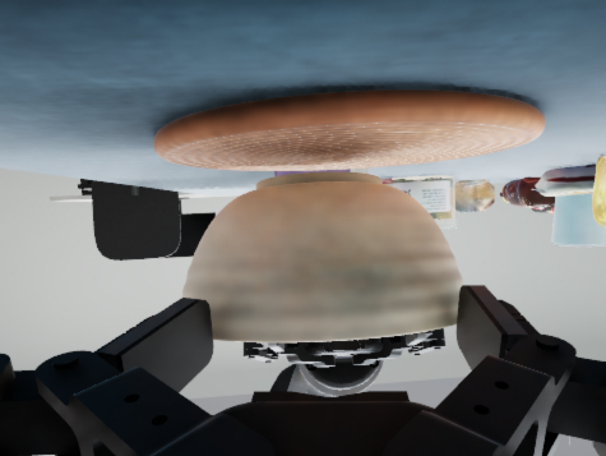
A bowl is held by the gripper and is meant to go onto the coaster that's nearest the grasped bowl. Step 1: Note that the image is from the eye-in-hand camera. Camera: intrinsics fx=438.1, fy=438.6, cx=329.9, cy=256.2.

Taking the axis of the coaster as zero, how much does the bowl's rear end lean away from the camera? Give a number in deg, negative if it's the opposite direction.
-7
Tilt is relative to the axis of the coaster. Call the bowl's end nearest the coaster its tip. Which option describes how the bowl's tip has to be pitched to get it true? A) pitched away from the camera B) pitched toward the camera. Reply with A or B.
B
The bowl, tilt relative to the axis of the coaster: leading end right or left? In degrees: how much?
0°
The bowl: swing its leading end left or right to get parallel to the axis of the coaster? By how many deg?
0°
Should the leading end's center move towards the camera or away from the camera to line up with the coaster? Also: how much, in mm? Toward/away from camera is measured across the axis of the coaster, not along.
Can't tell exactly from this view: somewhere between 5.0 mm towards and 16.0 mm away. A closer look or another angle would help.
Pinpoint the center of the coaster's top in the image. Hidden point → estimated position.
(346, 155)
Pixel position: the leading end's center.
(319, 183)
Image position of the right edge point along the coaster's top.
(523, 146)
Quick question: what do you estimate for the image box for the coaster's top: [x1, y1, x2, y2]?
[160, 120, 539, 171]
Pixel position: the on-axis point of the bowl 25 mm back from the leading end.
(322, 241)
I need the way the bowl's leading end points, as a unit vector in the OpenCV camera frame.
[-0.05, -1.00, 0.00]
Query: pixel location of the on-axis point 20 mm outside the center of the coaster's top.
(348, 201)
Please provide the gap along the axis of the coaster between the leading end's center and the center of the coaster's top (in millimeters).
11.6
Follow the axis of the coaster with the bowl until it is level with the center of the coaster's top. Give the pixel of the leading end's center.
(317, 155)
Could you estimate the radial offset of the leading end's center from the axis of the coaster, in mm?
13.2
